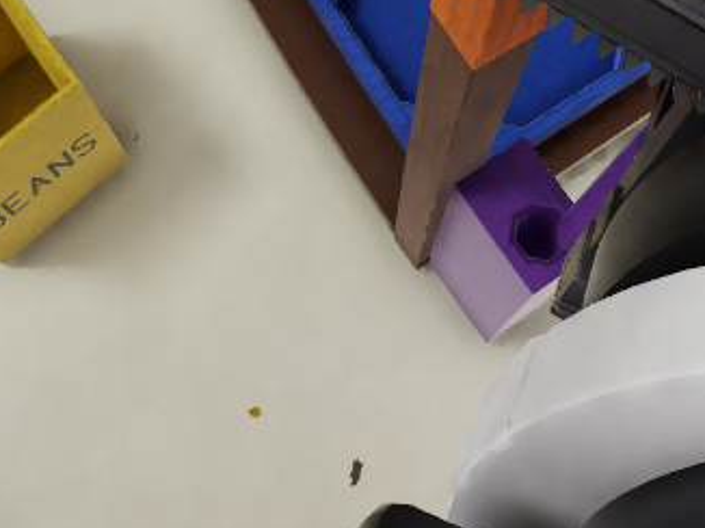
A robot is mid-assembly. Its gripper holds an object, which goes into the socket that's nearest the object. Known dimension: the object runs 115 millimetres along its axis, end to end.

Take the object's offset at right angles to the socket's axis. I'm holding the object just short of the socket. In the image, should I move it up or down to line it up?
up
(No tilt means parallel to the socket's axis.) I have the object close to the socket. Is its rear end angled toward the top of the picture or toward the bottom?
Top
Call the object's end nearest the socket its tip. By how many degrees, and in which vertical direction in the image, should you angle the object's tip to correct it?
14° up
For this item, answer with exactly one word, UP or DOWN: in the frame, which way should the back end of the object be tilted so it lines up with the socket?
DOWN
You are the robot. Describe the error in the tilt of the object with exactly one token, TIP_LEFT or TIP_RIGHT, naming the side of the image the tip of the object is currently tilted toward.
TIP_LEFT
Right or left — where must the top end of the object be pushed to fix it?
It must be pushed to the left.
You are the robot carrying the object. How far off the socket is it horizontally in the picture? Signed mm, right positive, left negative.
+6 mm
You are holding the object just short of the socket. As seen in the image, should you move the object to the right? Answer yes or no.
No
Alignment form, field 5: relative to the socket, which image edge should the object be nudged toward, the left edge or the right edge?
Left edge
